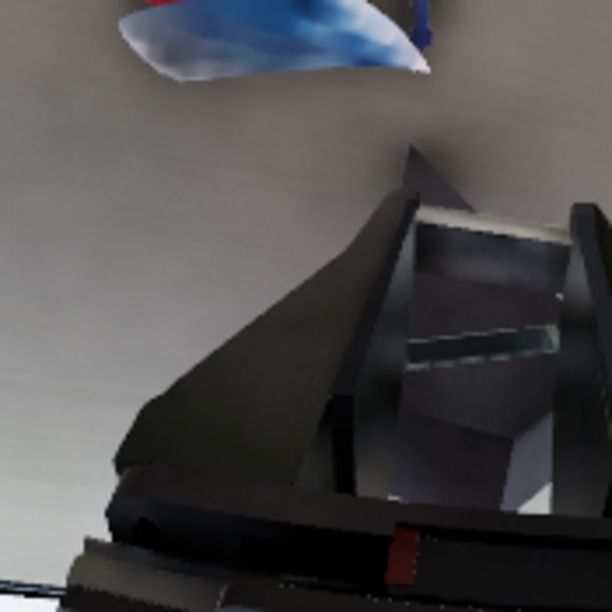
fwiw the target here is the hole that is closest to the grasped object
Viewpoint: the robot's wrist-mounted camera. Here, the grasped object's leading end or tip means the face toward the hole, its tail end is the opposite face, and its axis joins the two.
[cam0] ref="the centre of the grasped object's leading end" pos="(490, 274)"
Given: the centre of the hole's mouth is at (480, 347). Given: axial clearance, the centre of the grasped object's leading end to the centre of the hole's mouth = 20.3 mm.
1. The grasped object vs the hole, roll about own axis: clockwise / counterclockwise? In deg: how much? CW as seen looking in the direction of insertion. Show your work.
Across its leading end, its midline runs from (413, 262) to (568, 285)
Matched to the hole, that would run from (413, 279) to (563, 268)
So it's rolled about 22° clockwise
Answer: clockwise, 22 degrees

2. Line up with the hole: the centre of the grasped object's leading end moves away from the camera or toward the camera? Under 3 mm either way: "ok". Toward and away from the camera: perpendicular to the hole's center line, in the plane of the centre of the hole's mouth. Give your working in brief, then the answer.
Leading end at (490, 274), hole at (480, 347)
Gap along the axis ≈ 20.3 mm
Pushed straight in, it lands at (480, 347)
Its miss has a component of 0.2 px away from the camera
Scale that way ≈ 3.47 px/mm
Offset = 0.2 / 3.47 = 0.1 mm
Answer: ok

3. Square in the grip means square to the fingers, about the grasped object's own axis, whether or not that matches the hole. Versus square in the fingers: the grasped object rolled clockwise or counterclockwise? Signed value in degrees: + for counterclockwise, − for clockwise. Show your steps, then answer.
Across its leading end, its midline runs from (413, 262) to (568, 285)
Square in the fingers, that would run from (412, 265) to (568, 282)
So it's rolled about 4° clockwise
Answer: -4

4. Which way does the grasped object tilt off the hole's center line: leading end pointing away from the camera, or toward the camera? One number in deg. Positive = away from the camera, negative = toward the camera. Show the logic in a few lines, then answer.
Leading end at (490, 274)
10 mm back along its center line: (496, 229)
If it were straight, that would be at (496, 233)
The difference has a component of 3.9 px away from the camera
At about 3.35 px/mm, that's 3.9 / 3.35 = 1.2 mm
Its tail end leans asin(1.2 / 10) = 7° that way, so its leading end points toward the camera
Answer: -7

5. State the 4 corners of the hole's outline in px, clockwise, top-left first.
(403, 343), (545, 326), (556, 349), (409, 368)

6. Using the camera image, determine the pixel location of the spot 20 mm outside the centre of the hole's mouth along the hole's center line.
(489, 275)
